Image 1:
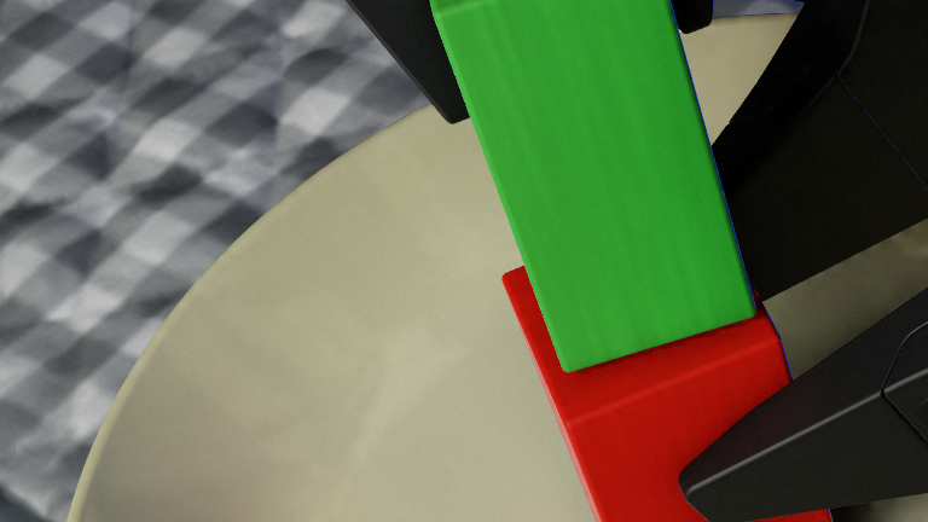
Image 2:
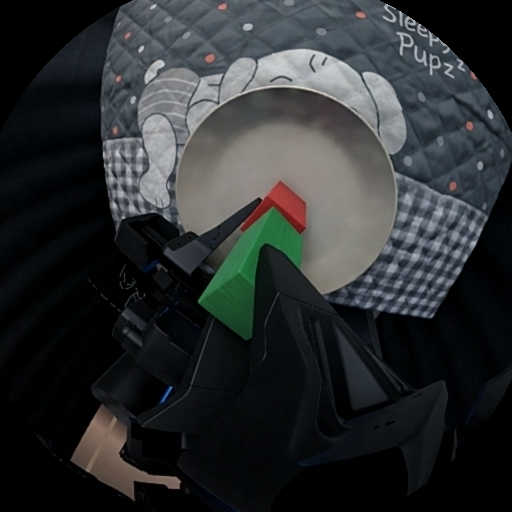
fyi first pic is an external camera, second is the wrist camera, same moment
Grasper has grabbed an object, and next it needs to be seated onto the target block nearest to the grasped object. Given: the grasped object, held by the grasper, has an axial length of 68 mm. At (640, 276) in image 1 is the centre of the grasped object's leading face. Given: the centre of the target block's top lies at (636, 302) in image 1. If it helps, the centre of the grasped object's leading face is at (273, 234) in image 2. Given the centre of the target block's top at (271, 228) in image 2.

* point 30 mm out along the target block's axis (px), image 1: (588, 153)
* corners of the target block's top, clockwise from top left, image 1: (497, 270), (703, 188), (783, 337), (563, 425)
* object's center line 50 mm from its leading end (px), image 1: (557, 16)
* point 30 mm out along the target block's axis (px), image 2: (261, 251)
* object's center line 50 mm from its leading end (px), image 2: (254, 283)
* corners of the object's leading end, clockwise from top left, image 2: (244, 231), (273, 205), (303, 238), (272, 260)
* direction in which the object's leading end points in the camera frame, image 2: [0.24, -0.52, 0.82]
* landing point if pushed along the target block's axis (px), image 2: (273, 233)
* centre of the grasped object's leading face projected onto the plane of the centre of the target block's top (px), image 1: (642, 282)
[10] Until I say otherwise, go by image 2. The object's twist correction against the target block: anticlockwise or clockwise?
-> The twist correction is anticlockwise.
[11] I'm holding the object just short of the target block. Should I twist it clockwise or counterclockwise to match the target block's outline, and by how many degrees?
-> Counterclockwise, 7 degrees.
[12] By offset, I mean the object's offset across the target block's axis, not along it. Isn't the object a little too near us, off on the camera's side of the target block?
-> No
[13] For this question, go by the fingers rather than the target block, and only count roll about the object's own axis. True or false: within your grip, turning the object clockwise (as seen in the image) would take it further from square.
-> True
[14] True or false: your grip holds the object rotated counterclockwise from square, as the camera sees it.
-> False
